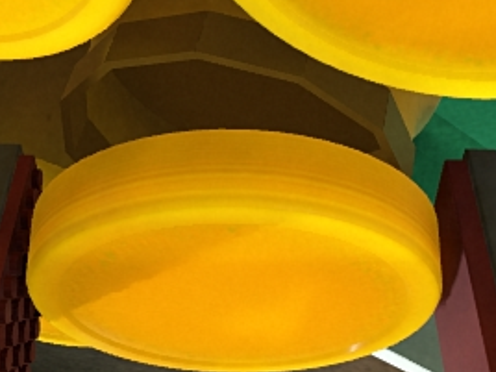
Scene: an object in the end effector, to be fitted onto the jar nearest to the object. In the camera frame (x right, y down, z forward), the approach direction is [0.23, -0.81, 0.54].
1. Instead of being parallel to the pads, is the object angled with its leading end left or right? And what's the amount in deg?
0 degrees
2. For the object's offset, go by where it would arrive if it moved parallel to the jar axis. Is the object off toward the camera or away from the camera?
away from the camera
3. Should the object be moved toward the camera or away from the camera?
toward the camera
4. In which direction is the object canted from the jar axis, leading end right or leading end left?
Left
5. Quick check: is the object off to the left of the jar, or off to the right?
It's off to the right.
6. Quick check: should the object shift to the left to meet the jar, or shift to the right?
It should shift to the left.
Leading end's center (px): [234, 241]
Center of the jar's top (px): [228, 169]
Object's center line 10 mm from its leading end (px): [233, 304]
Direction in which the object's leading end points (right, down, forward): [0.02, -0.83, 0.55]
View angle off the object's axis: 63 degrees
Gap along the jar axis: 0.008 m
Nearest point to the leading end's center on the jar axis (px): [214, 217]
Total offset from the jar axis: 0.007 m
